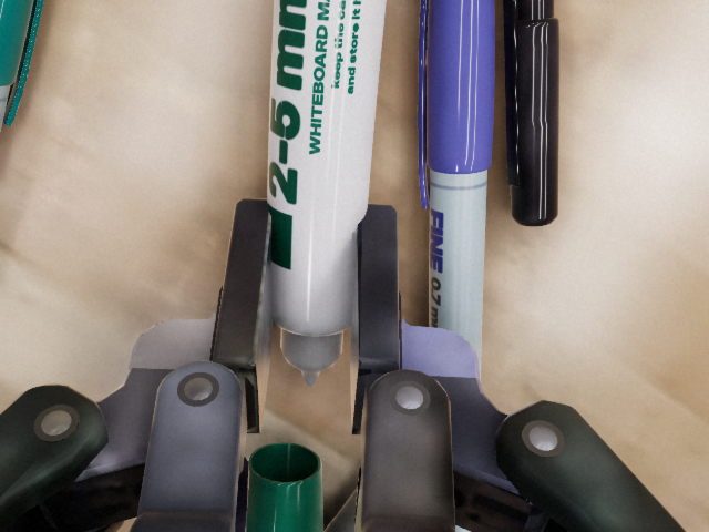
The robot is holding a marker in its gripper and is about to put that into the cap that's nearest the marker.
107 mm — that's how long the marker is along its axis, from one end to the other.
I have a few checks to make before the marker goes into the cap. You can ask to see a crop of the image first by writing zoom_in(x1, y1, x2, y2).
zoom_in(80, 122, 490, 532)
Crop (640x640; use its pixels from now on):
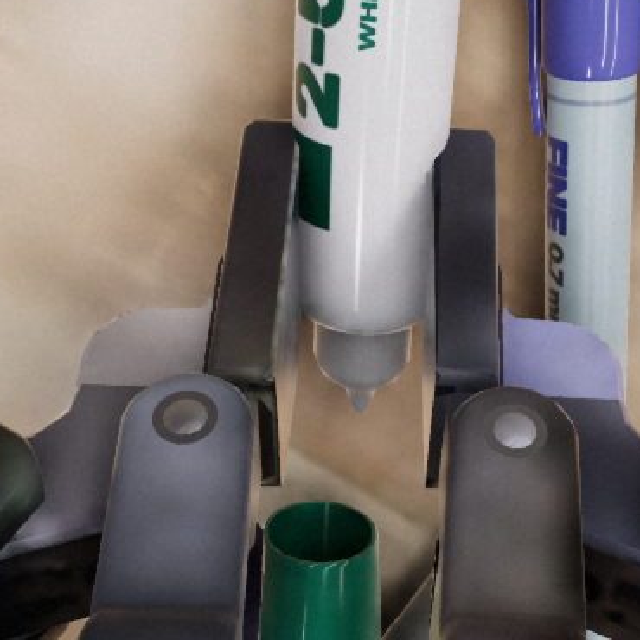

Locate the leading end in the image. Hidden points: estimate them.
[359, 410]

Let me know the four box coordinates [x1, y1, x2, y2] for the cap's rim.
[267, 502, 372, 562]

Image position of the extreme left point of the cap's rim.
[267, 528]

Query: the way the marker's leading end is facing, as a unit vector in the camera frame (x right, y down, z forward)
[-0.07, 0.90, 0.42]

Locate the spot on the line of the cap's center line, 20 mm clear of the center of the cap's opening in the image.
[328, 398]

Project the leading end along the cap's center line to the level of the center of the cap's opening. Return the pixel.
[349, 546]

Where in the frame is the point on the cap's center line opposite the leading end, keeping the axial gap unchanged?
[328, 397]

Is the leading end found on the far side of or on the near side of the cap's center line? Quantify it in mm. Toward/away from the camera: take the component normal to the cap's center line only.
3.0 mm to the near side

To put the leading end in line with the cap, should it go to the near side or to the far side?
far side

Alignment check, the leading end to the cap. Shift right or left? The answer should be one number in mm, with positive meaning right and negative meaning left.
-4.0

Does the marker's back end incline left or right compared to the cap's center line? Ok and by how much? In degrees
1° left

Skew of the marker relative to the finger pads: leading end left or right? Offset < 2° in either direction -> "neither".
neither

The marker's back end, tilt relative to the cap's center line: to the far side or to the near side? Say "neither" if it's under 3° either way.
near side

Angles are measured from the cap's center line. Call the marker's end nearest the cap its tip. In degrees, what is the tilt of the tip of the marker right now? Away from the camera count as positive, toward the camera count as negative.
+5°

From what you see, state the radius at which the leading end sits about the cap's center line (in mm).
5.0
